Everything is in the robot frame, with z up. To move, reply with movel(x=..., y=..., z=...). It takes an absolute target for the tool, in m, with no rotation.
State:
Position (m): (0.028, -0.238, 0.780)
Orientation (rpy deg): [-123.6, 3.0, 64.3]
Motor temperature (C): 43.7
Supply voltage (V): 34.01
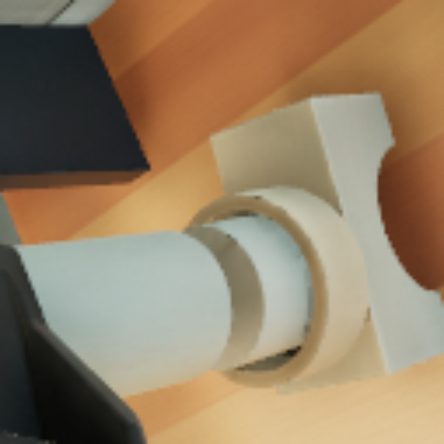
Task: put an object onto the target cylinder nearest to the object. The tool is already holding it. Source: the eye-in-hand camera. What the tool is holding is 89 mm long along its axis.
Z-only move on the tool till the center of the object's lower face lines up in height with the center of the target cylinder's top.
movel(x=0.028, y=-0.238, z=0.771)
